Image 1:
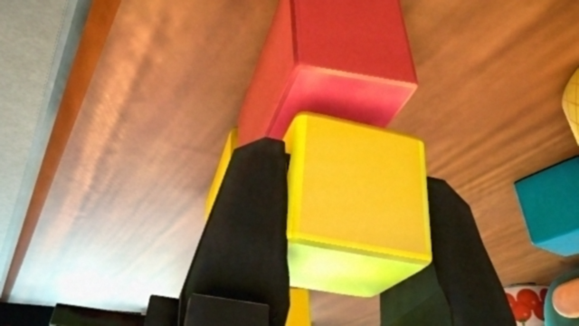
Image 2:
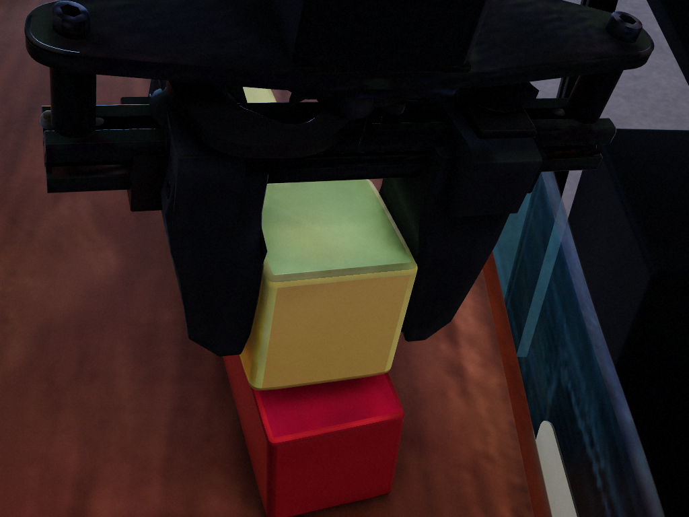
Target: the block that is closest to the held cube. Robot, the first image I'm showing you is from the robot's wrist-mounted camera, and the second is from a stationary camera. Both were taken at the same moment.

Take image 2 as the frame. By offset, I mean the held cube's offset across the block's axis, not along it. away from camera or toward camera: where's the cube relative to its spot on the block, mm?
toward camera, 10.7 mm
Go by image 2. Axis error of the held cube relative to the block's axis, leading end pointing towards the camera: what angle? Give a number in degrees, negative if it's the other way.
4
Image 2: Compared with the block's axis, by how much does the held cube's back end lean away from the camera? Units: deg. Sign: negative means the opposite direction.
4
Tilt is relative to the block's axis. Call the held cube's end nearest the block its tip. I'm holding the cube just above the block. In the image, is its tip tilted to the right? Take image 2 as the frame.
No
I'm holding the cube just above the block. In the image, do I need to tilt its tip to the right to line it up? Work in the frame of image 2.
Yes
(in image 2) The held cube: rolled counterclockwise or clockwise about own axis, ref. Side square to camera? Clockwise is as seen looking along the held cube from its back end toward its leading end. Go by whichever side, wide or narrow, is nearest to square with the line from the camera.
Counterclockwise
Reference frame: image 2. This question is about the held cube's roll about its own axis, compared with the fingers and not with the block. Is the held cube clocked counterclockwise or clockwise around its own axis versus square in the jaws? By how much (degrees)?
Counterclockwise, 1°
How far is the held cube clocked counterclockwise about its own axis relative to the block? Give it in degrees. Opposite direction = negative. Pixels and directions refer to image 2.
1
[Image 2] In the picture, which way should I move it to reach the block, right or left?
left
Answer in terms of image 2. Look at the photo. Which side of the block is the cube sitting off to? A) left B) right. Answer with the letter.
B
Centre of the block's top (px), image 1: [314, 150]
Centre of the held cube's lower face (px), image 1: [339, 153]
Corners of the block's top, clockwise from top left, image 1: [295, 63], [423, 85], [325, 205], [235, 197]
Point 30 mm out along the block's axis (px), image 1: [323, 261]
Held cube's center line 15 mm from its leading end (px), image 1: [338, 211]
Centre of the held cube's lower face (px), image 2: [303, 334]
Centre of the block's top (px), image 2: [300, 318]
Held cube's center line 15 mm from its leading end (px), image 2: [312, 280]
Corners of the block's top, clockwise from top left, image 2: [207, 237], [325, 219], [409, 415], [267, 445]
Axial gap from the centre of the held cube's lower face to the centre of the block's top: 6.9 mm
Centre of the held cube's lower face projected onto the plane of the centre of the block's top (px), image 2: [302, 356]
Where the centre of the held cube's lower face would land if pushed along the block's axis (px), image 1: [337, 129]
